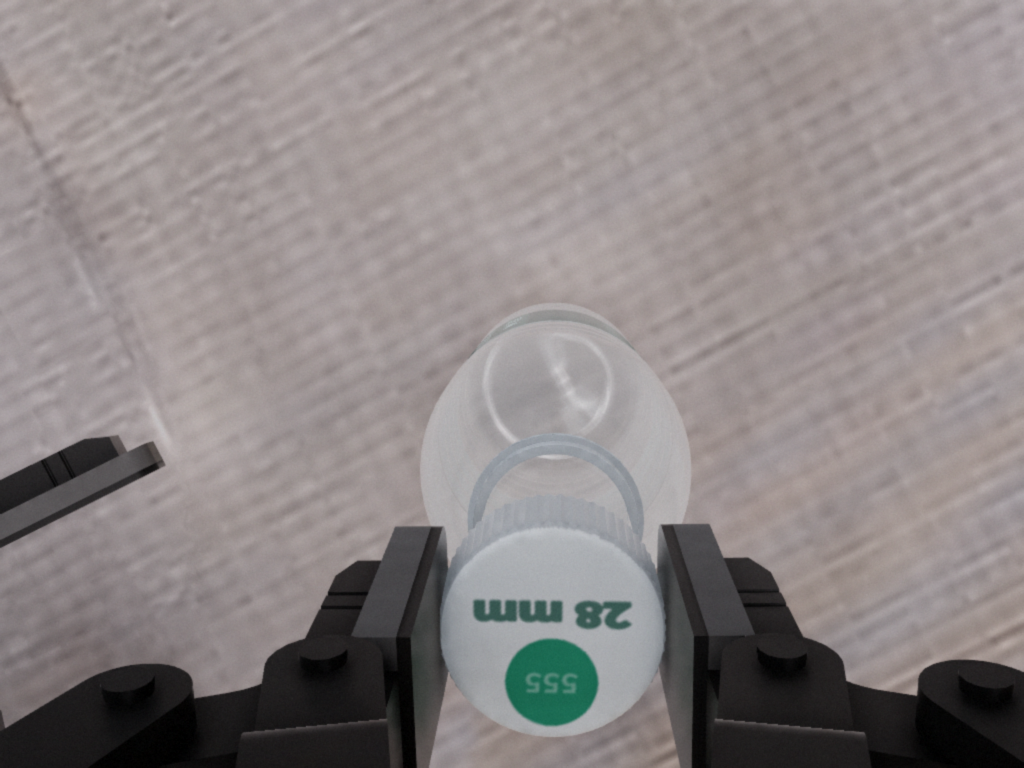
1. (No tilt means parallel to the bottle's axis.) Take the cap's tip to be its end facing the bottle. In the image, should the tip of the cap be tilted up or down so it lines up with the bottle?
down

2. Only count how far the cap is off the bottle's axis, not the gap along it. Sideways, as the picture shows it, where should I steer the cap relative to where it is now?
Further right

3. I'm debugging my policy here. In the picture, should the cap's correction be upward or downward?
Upward
